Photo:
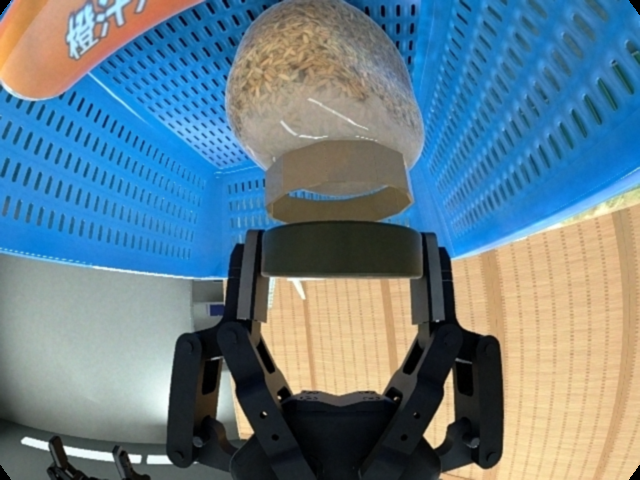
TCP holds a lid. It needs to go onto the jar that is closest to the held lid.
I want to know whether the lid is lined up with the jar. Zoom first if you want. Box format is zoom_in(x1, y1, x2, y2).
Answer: zoom_in(160, 70, 460, 370)
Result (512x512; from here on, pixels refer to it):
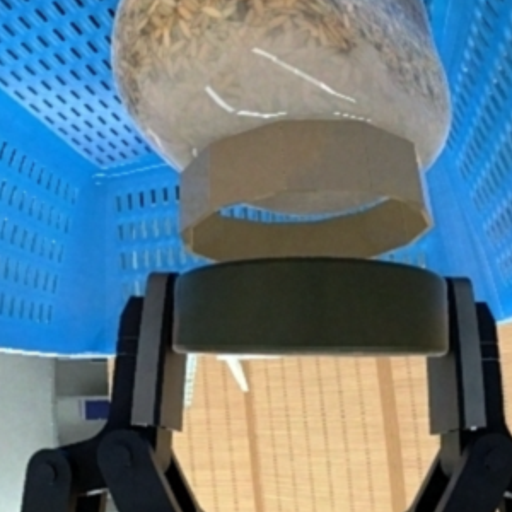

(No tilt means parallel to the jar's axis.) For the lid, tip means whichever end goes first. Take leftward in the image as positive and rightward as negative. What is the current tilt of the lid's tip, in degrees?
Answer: -5°

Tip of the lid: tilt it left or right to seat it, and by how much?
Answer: Left by 5°

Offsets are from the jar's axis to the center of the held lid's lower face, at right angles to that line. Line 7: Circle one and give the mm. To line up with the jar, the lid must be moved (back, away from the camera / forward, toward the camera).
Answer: Forward, toward the camera, 8 mm

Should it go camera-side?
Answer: Yes.

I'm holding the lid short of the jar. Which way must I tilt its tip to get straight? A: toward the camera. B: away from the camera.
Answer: B

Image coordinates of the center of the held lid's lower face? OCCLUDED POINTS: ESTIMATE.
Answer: [311, 284]

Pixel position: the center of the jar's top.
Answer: [308, 238]

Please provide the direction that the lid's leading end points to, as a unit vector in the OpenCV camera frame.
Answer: [0.02, -0.99, 0.15]

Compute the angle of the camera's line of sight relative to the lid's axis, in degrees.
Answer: 81

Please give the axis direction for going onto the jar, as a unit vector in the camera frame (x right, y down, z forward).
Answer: [-0.06, -0.98, 0.19]

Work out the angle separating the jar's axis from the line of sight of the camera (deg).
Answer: 73

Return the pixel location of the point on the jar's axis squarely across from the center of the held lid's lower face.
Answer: [311, 277]

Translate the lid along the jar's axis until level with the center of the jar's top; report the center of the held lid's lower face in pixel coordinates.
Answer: [308, 248]

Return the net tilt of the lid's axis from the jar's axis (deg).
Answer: 5
